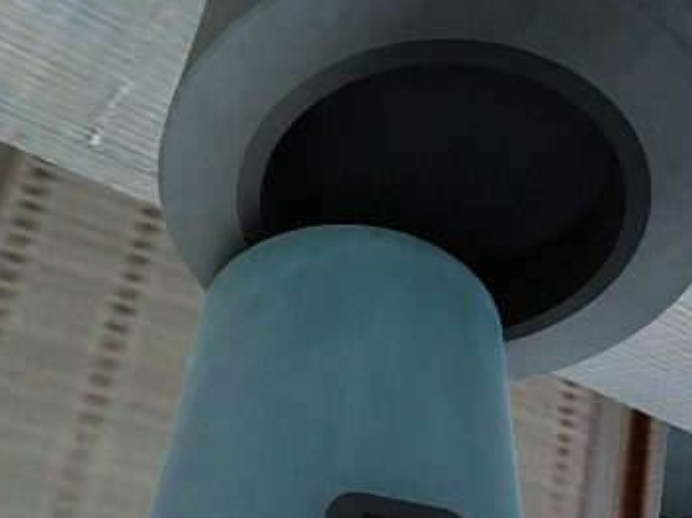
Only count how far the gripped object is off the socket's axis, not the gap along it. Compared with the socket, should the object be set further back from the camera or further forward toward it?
Further forward

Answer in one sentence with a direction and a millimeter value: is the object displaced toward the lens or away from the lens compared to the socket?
It is displaced 33.1 mm away from the lens.

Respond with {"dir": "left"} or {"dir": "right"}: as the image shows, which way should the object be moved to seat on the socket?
{"dir": "right"}

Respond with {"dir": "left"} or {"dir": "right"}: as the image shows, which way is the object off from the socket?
{"dir": "left"}

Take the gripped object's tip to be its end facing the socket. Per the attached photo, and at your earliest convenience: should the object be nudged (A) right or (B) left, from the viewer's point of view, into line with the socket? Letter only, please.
A
